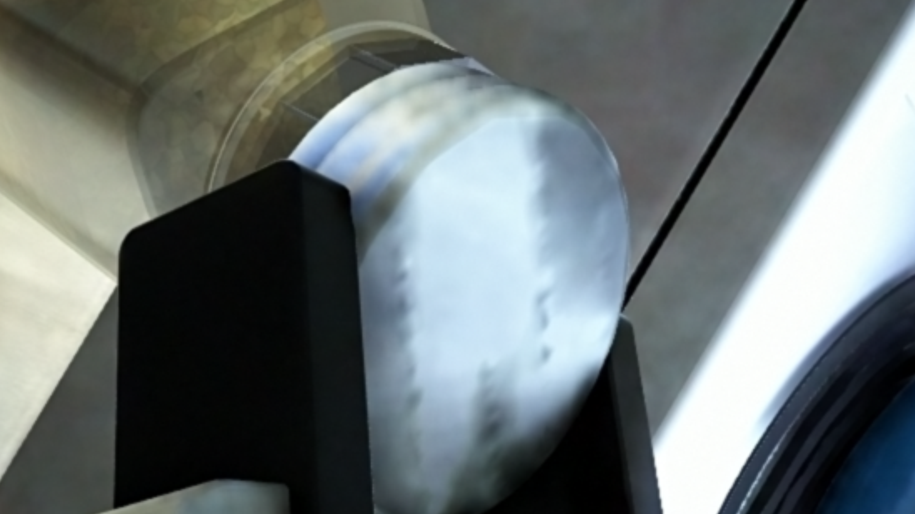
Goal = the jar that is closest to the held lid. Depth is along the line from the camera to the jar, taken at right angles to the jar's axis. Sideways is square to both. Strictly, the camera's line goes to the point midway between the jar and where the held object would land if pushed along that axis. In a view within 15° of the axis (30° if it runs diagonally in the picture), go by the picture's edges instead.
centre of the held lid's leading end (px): (407, 285)
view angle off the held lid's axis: 49°
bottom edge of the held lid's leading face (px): (306, 490)

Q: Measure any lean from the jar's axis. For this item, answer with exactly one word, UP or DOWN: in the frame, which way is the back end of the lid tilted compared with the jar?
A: UP

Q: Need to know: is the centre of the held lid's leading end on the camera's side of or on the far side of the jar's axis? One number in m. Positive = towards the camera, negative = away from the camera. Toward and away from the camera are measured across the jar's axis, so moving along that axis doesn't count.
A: 0.0088

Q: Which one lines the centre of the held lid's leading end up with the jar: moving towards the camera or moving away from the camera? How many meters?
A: away, 0.0088 m
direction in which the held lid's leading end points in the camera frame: [-0.68, -0.29, 0.67]
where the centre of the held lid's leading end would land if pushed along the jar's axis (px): (339, 244)
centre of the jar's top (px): (415, 227)
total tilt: 5°
